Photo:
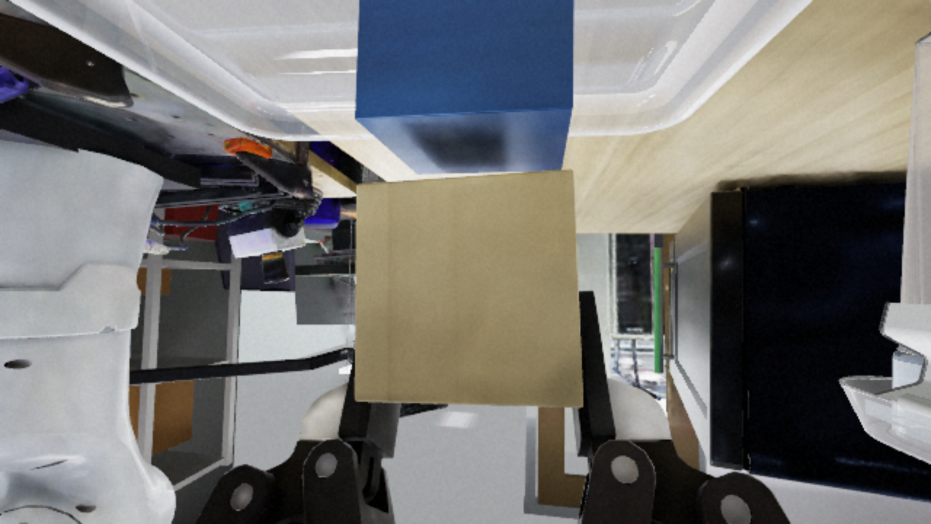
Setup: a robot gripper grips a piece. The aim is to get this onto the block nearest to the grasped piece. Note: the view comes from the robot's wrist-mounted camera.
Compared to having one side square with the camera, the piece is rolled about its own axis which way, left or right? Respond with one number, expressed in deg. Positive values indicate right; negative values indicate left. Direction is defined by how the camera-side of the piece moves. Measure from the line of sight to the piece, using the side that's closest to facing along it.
-8
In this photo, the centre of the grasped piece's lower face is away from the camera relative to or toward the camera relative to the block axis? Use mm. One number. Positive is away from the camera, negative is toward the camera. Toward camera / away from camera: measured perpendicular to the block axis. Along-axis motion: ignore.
-1
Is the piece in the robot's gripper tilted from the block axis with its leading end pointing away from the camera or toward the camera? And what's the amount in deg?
Away, 3 degrees
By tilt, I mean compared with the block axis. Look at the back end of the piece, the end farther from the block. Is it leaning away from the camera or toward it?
Toward it
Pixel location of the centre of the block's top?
[475, 149]
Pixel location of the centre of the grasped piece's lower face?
[476, 202]
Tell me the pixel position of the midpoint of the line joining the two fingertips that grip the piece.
[479, 304]
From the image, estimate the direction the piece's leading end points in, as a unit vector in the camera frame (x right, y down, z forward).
[-0.02, -1.00, 0.10]
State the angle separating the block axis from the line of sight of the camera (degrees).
72 degrees
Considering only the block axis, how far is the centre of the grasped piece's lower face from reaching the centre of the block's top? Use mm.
16 mm
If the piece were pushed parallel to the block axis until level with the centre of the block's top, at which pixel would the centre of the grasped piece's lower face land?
[477, 148]
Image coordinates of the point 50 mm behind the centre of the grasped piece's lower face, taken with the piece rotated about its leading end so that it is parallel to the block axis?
[472, 377]
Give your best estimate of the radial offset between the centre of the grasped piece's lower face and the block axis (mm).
2 mm
